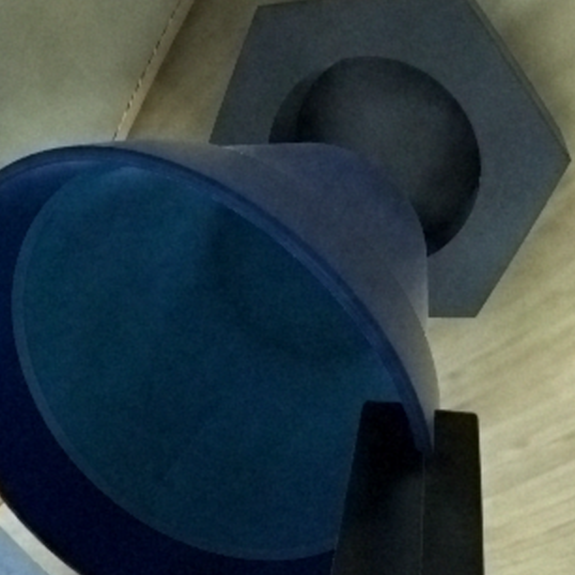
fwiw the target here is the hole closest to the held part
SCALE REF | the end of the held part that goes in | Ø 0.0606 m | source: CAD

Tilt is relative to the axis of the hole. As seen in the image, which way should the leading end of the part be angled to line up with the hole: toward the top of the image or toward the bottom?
top
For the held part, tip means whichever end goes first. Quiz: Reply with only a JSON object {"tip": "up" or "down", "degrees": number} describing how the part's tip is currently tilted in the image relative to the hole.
{"tip": "down", "degrees": 7}
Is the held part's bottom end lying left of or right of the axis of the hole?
Left
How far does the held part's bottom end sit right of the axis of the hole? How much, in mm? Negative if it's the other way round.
-6.4
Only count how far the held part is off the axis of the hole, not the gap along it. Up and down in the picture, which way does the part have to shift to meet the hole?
Up
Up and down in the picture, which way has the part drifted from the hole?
Down
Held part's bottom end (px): (314, 254)
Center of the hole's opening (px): (370, 167)
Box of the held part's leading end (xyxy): [212, 141, 427, 355]
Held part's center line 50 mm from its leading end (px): (231, 343)
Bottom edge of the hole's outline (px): (368, 267)
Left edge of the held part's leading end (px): (212, 242)
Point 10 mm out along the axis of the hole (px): (361, 177)
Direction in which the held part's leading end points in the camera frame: [0.23, -0.17, 0.96]
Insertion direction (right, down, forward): [0.26, -0.28, 0.92]
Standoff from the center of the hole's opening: 31.3 mm
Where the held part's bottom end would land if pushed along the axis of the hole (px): (348, 210)
